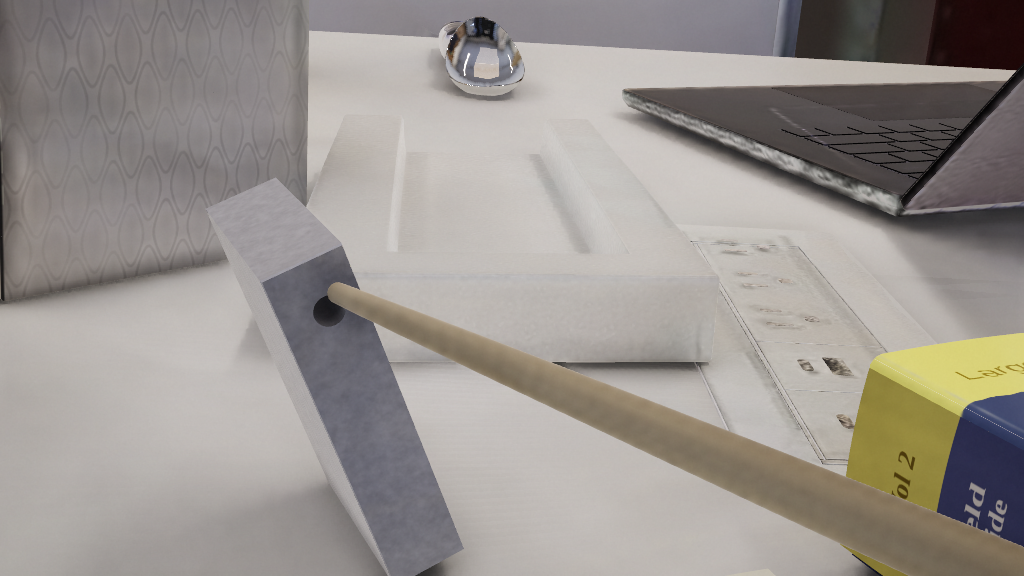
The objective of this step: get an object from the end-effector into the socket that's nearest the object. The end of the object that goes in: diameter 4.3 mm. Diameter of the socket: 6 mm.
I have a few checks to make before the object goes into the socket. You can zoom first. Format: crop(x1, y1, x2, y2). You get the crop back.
crop(270, 210, 430, 370)
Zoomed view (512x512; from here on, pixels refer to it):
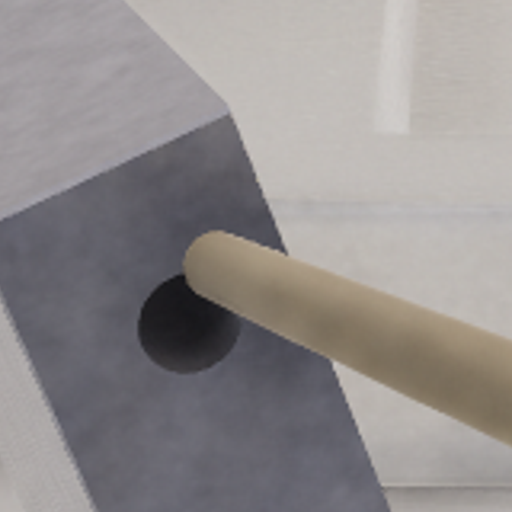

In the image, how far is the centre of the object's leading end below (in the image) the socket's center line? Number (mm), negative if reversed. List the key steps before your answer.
Leading end at (214, 264), socket at (190, 322)
Gap along the axis ≈ 3.0 mm
Pushed straight in, it lands at (198, 246)
Its miss has a component of 74.4 px up in the image
Scale that way ≈ 16.88 px/mm
Offset = 74.4 / 16.88 = 4.4 mm
Answer: -4.4

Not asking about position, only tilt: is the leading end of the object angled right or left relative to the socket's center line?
Left

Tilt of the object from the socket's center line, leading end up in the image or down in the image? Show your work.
Leading end at (214, 264)
30 mm back along its center line: (421, 353)
If it were straight, that would be at (395, 467)
The difference has a component of 104.4 px up in the image
At about 19.1 px/mm, that's 104.4 / 19.1 = 5.5 mm
Its back end leans asin(5.5 / 30) = 11° that way, so its leading end points down in the image
Answer: Down
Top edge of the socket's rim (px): (187, 272)
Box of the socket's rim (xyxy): [138, 272, 242, 373]
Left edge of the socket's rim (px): (138, 331)
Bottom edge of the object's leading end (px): (218, 298)
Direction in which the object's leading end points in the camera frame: [-0.45, -0.14, 0.88]
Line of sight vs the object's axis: 21°
